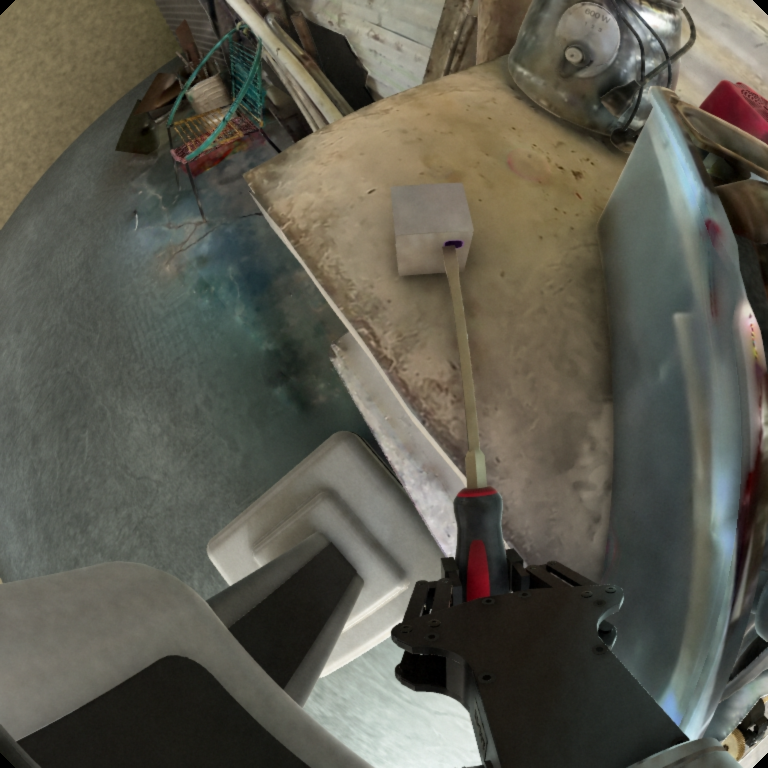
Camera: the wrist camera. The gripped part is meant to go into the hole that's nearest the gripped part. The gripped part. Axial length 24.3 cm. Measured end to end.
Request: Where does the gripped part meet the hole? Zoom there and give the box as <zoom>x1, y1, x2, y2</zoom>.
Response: <zoom>380, 210, 480, 310</zoom>
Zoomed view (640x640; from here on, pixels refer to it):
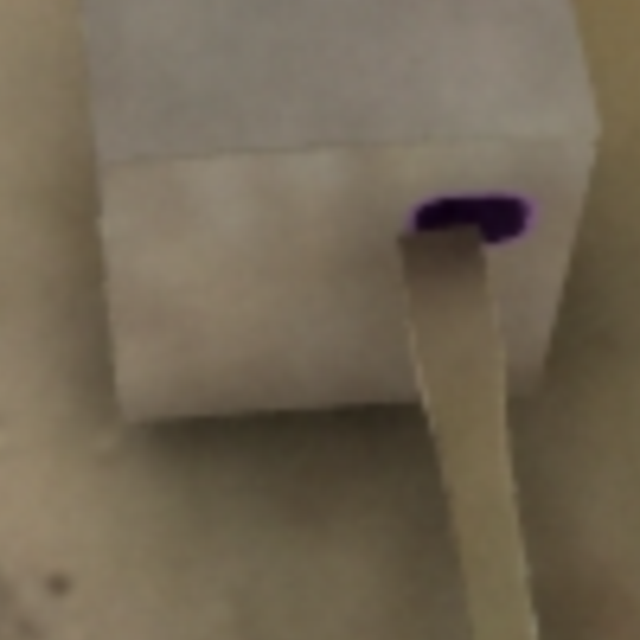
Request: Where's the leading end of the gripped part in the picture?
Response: (437, 231)
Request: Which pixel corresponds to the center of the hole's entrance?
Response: (471, 220)
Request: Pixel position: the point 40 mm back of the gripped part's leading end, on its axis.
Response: (498, 615)
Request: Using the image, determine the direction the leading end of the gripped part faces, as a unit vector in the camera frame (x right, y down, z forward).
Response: [-0.07, -0.98, 0.20]
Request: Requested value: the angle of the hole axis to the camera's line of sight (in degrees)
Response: 57.3°
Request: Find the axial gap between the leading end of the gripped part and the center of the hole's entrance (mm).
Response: 0.6 mm
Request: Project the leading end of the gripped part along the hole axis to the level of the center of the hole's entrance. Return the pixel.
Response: (437, 227)
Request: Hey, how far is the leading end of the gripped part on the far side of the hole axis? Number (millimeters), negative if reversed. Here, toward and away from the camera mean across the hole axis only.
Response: 0.2
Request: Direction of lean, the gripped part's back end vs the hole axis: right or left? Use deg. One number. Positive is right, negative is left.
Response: -0.2
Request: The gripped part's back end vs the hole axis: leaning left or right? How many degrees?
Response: left, 0.2°
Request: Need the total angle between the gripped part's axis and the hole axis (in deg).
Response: 0.5°
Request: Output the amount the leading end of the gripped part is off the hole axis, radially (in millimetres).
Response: 3.3 mm
